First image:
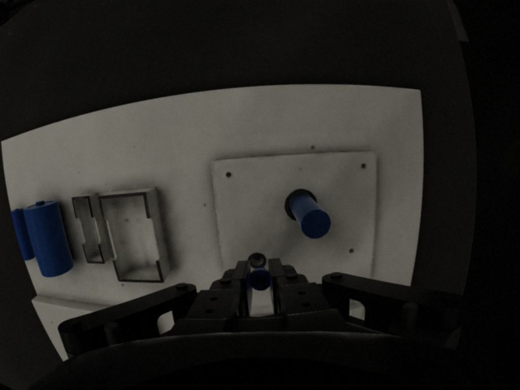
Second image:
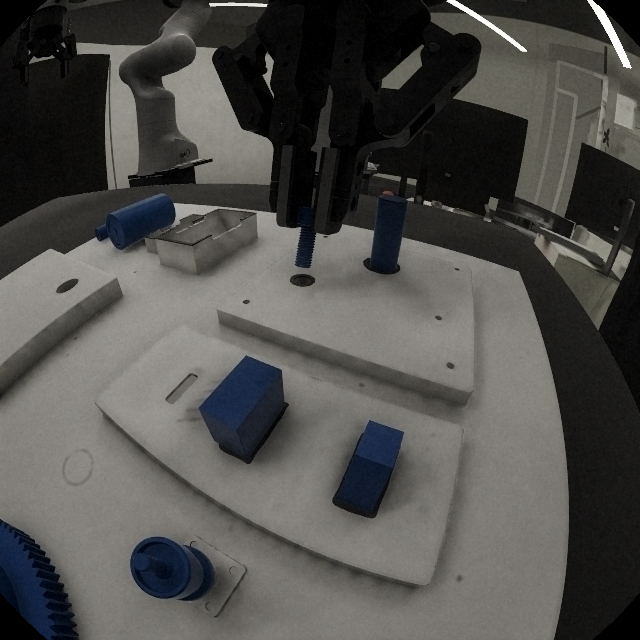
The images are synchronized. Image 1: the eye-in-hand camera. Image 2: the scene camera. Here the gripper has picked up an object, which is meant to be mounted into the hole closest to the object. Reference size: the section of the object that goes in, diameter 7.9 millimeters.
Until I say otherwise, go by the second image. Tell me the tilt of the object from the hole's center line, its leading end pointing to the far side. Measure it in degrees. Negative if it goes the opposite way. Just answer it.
-16.5
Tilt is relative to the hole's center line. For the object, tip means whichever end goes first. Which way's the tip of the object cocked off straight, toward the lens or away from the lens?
Toward
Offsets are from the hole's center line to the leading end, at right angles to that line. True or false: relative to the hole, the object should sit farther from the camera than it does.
True
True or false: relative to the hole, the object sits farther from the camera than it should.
False
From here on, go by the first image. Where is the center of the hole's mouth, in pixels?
(257, 260)
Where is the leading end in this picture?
(260, 271)
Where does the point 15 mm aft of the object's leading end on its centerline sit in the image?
(260, 276)
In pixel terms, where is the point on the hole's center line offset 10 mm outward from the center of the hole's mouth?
(257, 267)
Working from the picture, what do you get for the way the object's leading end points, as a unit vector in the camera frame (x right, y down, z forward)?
[0.00, 0.12, 0.99]
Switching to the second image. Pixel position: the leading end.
(302, 266)
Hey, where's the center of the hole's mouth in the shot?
(302, 279)
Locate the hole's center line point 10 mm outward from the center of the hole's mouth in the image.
(302, 262)
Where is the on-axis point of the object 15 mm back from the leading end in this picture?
(307, 235)
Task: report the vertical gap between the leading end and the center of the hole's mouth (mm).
9.8
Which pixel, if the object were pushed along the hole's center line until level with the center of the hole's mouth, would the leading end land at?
(302, 283)
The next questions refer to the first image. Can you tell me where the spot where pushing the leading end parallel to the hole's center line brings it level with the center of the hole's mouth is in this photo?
(260, 265)
